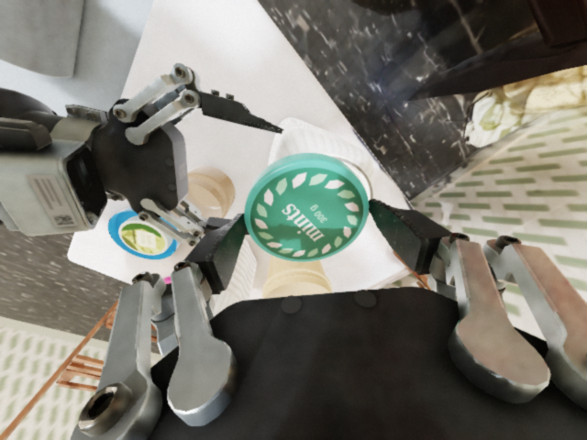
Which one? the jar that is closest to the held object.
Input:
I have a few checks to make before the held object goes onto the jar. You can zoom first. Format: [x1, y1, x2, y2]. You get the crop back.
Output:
[160, 40, 450, 330]
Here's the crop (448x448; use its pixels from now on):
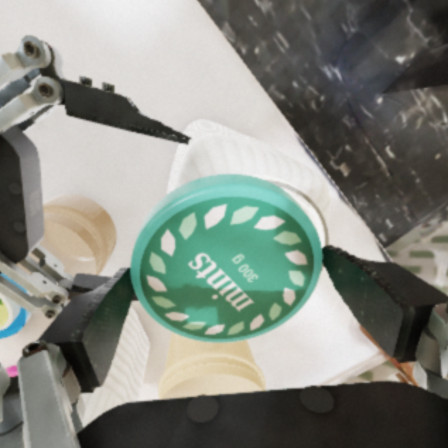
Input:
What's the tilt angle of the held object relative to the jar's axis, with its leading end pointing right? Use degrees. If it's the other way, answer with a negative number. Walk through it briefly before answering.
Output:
Leading end at (224, 265)
10 mm back along its center line: (226, 277)
If it were straight, that would be at (226, 276)
The difference has a component of 0.6 px left
At about 2.15 px/mm, that's 0.6 / 2.15 = 0.3 mm
Its back end leans asin(0.3 / 10) = 2° that way, so its leading end points right
Final answer: +2
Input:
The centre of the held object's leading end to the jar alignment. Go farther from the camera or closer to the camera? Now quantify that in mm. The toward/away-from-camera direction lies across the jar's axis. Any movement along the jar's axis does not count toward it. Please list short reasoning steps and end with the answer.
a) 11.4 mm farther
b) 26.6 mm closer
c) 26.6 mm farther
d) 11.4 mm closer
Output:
Leading end at (224, 265), jar at (252, 259)
Gap along the axis ≈ 16.5 mm
Pushed straight on, it lands at (221, 250)
Its miss has a component of 18.0 px closer to the camera
Scale that way ≈ 1.58 px/mm
Offset = 18.0 / 1.58 = 11.4 mm
Final answer: a
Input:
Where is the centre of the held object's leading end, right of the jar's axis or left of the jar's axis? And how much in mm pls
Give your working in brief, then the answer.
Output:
Leading end at (224, 265), jar at (252, 259)
Gap along the axis ≈ 16.5 mm
Pushed straight on, it lands at (221, 250)
Its miss has a component of 27.1 px left
Scale that way ≈ 1.82 px/mm
Offset = 27.1 / 1.82 = 14.9 mm
Final answer: 14.9 mm left
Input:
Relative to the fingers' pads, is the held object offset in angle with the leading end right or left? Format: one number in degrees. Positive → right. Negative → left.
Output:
0
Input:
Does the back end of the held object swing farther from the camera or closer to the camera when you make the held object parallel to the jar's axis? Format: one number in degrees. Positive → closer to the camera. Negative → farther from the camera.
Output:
+4
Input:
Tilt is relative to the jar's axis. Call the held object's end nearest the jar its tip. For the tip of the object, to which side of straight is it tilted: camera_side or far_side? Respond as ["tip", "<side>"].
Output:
["tip", "camera_side"]
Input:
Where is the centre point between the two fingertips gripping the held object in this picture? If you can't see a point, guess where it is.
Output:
(223, 260)
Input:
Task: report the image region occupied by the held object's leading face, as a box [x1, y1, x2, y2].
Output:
[134, 174, 314, 327]
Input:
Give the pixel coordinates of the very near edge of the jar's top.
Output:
(231, 184)
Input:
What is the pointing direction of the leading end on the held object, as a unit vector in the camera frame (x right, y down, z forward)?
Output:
[-0.05, -0.59, 0.80]
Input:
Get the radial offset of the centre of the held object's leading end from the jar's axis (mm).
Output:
18.8
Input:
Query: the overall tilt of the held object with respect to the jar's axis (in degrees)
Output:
4
